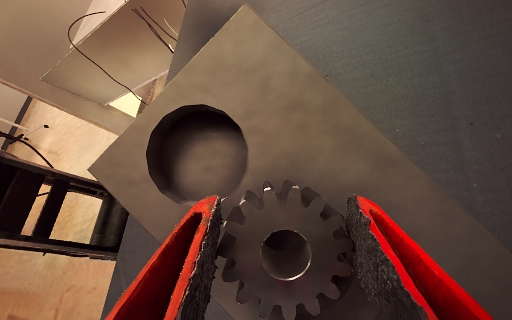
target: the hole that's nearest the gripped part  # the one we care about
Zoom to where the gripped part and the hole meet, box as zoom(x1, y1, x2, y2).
zoom(130, 50, 400, 320)
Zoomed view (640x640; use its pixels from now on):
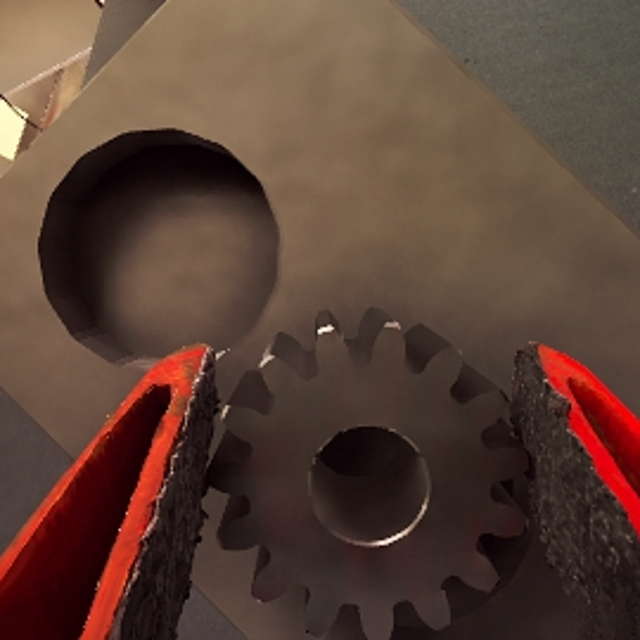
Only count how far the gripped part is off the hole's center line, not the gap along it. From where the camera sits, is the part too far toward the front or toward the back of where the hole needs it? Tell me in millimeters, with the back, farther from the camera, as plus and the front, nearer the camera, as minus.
-18.1 mm
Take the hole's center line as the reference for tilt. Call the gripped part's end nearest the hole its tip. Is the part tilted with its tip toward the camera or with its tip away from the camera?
It's tilted 1.6° with its tip toward the camera.
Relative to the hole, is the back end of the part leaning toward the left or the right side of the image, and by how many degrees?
Toward the right side, 1.6 degrees
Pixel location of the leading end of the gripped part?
(356, 431)
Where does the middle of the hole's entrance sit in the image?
(409, 500)
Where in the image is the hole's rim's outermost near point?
(379, 377)
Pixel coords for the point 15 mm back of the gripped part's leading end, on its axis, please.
(362, 460)
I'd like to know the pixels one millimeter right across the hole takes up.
5.4
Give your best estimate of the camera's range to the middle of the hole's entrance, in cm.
13.2 cm
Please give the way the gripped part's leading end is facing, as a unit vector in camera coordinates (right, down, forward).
[0.02, -0.01, 1.00]
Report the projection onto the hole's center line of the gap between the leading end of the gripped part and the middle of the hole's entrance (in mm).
13.3
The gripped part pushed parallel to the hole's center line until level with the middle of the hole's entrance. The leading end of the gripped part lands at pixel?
(354, 413)
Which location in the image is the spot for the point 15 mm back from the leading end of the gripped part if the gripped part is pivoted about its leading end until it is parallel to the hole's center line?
(359, 457)
